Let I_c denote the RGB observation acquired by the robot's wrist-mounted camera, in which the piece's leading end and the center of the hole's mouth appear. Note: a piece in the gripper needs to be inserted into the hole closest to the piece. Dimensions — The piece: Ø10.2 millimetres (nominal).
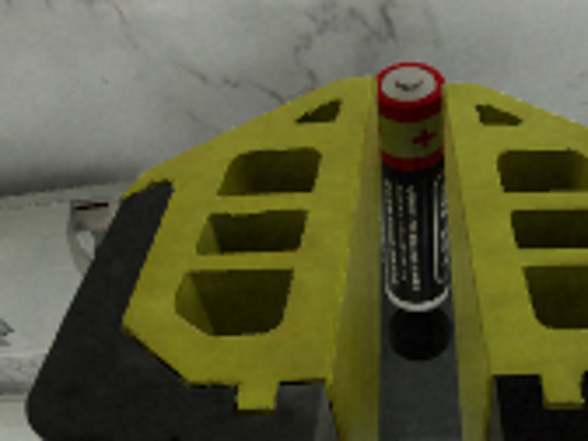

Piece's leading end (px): (418,290)
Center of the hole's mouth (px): (419,331)
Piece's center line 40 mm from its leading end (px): (409,103)
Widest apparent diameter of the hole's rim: 66 px
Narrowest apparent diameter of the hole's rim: 59 px
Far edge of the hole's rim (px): (417,302)
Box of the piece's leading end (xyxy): [387, 266, 449, 314]
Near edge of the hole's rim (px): (421,361)
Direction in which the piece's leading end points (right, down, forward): [0.00, 0.60, 0.80]
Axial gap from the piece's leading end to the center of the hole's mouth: 19 mm
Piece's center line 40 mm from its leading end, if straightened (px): (407,141)
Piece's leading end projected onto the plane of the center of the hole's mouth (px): (421,341)
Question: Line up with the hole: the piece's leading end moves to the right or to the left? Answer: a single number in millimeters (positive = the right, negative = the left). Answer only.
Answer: 0
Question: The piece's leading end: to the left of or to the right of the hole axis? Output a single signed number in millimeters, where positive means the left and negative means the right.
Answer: 0
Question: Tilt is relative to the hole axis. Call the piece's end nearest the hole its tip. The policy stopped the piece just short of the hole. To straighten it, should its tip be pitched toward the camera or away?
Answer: Its tip should be pitched away from the camera.
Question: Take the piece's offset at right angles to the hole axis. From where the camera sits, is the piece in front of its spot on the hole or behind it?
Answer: in front
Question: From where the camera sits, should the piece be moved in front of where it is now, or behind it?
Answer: behind
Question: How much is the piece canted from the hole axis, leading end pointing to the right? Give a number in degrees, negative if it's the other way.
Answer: -1
